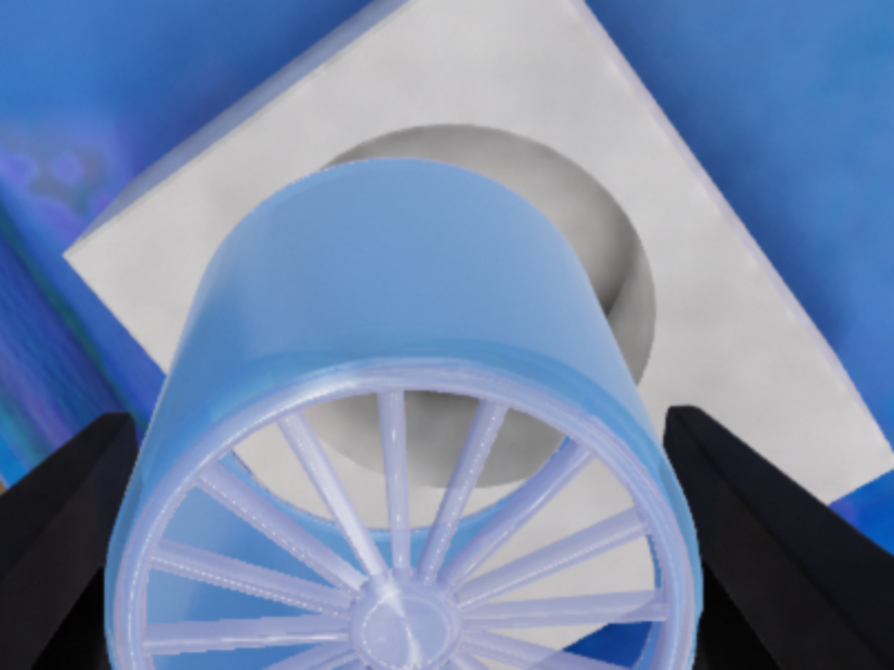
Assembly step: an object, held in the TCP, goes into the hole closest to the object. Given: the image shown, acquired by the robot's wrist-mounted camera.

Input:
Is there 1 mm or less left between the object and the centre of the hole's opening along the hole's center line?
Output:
No
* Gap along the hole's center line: 20.6 mm
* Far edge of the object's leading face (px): (373, 536)
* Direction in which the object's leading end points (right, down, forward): [-0.03, -0.26, 0.97]
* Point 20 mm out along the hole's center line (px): (447, 381)
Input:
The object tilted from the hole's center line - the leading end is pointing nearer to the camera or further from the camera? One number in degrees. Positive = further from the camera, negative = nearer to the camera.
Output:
3
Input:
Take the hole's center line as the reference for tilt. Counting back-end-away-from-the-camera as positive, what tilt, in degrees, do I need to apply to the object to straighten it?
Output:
3 degrees
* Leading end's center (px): (394, 355)
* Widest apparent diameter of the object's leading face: 415 px
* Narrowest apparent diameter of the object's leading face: 379 px
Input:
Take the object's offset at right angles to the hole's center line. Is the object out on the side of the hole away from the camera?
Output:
No
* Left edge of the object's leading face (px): (185, 336)
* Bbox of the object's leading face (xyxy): [185, 156, 600, 537]
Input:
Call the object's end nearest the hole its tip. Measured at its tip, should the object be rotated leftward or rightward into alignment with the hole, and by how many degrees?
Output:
Rightward, 6°
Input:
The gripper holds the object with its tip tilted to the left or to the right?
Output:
The tip is tilted to the left.
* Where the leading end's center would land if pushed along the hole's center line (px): (406, 290)
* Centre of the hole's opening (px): (452, 315)
